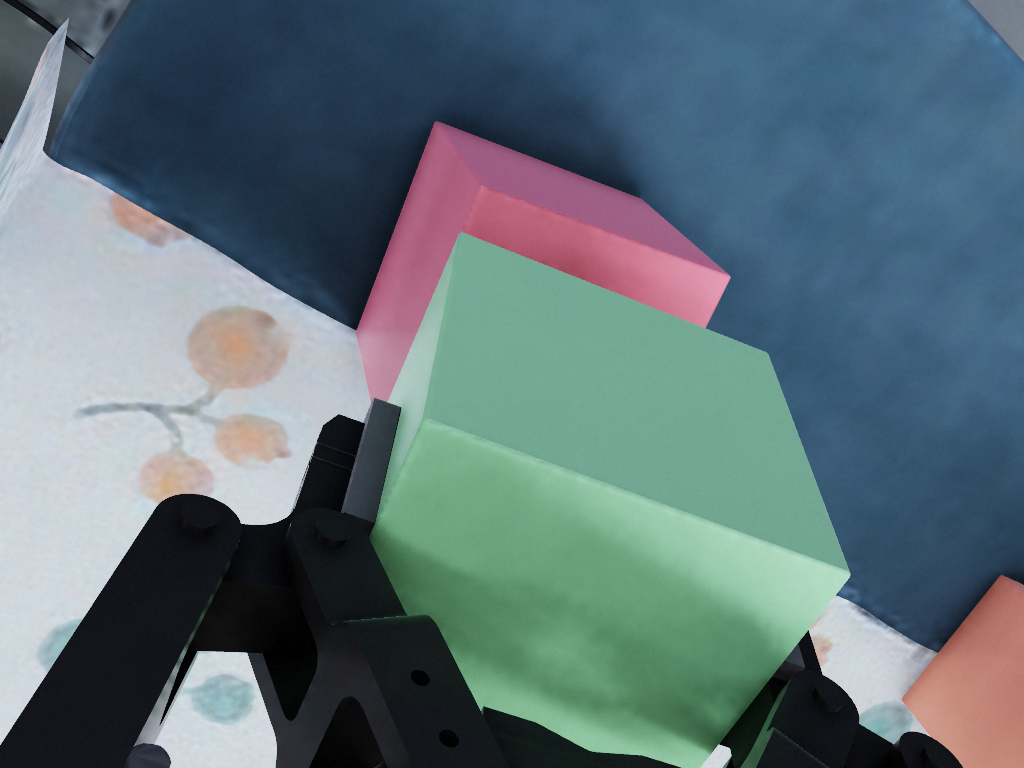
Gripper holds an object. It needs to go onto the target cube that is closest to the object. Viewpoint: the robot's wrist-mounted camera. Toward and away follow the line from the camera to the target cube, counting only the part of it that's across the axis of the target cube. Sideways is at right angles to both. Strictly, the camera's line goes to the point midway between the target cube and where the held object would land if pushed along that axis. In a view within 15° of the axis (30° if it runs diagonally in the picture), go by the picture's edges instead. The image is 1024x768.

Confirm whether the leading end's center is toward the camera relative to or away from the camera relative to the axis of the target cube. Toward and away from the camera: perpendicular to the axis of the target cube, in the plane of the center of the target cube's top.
Toward

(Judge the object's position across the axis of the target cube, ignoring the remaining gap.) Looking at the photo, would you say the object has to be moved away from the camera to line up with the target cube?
Yes

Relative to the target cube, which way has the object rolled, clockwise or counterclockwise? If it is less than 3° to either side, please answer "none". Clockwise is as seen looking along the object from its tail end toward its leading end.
none

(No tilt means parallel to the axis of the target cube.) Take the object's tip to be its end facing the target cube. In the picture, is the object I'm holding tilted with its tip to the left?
No

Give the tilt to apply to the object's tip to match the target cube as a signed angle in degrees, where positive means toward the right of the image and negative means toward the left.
-15°

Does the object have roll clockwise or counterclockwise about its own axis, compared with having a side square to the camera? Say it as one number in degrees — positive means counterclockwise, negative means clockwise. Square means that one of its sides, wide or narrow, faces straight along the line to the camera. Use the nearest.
-24

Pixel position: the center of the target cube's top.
[555, 359]

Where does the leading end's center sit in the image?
[549, 424]

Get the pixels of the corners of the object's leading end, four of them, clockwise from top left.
[460, 228], [769, 352], [621, 585], [349, 490]

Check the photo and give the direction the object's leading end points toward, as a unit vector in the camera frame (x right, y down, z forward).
[0.03, -0.51, 0.86]

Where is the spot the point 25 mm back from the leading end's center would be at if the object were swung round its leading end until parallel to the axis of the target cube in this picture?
[580, 483]

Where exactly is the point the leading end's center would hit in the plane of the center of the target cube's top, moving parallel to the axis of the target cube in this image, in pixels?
[515, 360]
